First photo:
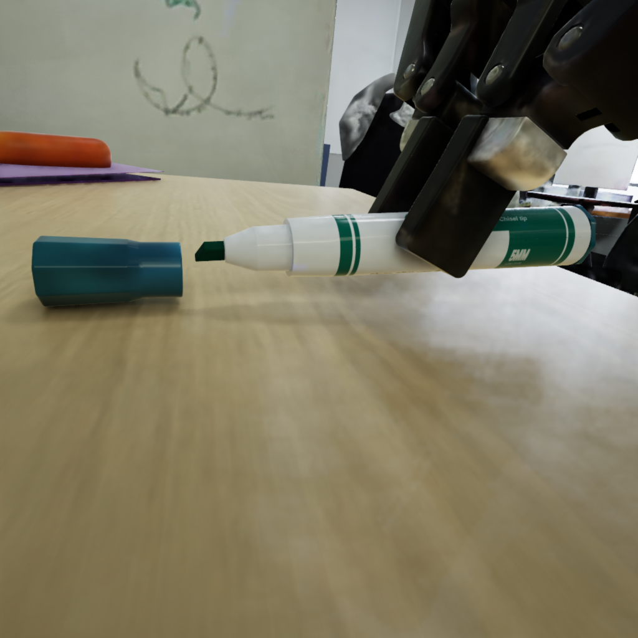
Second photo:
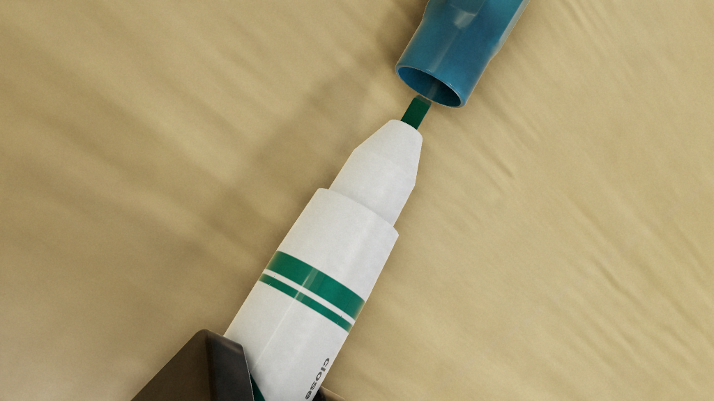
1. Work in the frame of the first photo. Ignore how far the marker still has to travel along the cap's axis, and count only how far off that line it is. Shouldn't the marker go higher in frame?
No
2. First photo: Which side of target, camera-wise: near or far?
Near.
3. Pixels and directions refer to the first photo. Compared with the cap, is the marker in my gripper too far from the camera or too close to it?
It's too close to the camera.
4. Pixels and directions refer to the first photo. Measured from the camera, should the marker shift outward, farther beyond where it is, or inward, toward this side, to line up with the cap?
Outward
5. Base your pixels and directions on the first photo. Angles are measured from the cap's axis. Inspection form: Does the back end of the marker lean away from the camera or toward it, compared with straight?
The back end leans 3° toward the camera.
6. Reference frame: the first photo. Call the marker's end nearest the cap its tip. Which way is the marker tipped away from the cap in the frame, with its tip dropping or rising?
dropping
